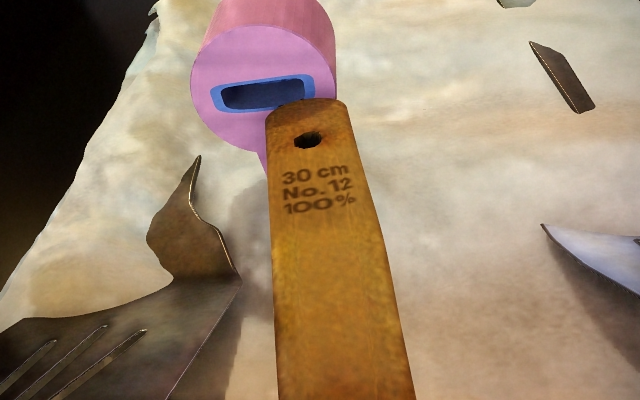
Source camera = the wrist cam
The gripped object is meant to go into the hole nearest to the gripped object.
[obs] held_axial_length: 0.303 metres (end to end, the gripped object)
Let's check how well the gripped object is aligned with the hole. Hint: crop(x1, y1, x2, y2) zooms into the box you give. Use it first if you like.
crop(60, 0, 430, 370)
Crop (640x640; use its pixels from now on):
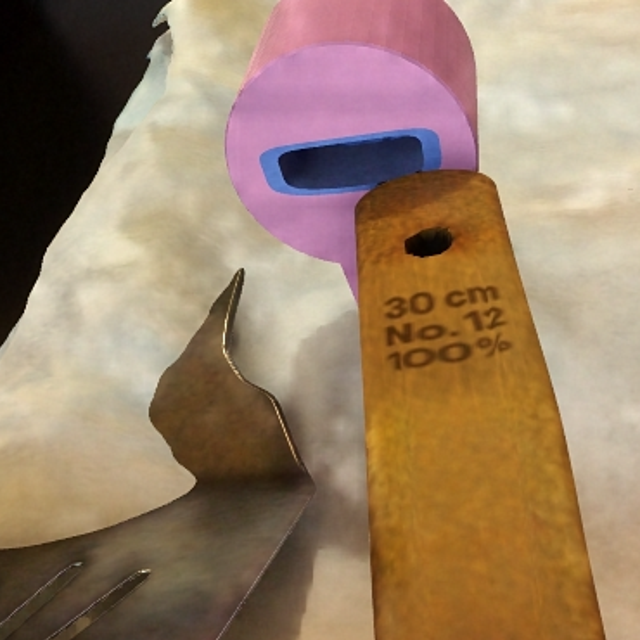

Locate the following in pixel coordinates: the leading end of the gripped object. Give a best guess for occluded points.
(423, 189)

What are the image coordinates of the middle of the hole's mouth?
(352, 164)

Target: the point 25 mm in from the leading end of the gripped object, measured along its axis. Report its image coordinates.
(438, 279)

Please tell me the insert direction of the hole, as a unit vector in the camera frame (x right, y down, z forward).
[0.01, -0.66, 0.75]

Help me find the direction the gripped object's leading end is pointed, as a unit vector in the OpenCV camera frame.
[-0.10, -0.63, 0.77]

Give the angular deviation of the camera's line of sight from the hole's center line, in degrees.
31

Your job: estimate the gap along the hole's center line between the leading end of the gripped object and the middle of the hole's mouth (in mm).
1

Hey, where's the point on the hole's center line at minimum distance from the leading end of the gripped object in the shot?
(351, 166)

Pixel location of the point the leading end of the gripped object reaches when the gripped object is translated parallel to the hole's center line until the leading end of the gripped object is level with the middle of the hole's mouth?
(423, 187)

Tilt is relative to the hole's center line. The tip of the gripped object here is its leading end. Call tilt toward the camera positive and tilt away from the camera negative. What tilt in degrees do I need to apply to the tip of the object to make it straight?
+3°

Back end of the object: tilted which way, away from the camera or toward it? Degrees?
Toward the camera, 3°

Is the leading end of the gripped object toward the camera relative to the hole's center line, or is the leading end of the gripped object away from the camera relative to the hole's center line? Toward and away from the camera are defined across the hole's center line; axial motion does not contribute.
Away

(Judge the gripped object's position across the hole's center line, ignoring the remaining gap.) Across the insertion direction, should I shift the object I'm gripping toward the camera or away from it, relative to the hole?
I should shift it toward the camera.

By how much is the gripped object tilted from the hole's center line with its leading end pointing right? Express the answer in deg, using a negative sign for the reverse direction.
-6
